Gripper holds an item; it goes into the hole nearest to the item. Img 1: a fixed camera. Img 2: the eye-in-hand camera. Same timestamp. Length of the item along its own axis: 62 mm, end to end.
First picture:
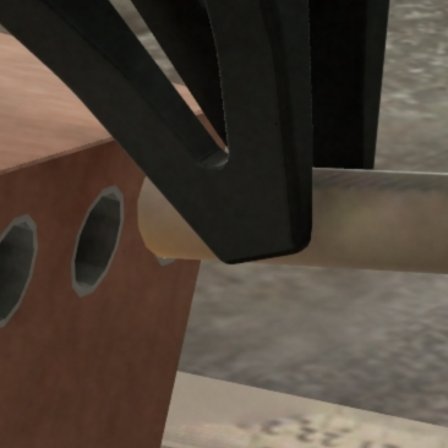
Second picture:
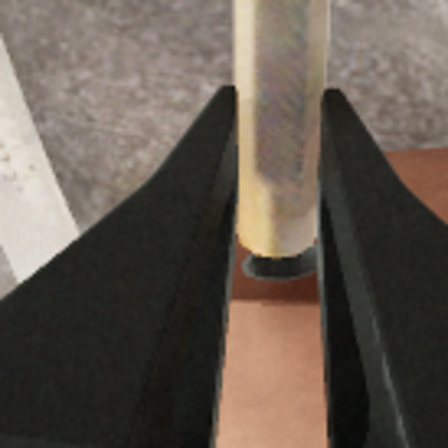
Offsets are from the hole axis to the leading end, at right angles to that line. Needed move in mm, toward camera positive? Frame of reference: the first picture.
-4 mm

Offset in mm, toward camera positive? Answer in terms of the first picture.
4 mm

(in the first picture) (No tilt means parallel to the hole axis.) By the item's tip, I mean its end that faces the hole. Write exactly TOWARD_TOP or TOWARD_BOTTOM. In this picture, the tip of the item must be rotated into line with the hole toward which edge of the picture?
TOWARD_TOP

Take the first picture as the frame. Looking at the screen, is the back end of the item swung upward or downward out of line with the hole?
upward

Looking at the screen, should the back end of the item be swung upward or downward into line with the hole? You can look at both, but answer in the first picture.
downward

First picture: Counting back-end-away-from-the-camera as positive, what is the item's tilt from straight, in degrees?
-16 degrees

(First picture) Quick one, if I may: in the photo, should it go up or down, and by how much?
Down, 7 mm
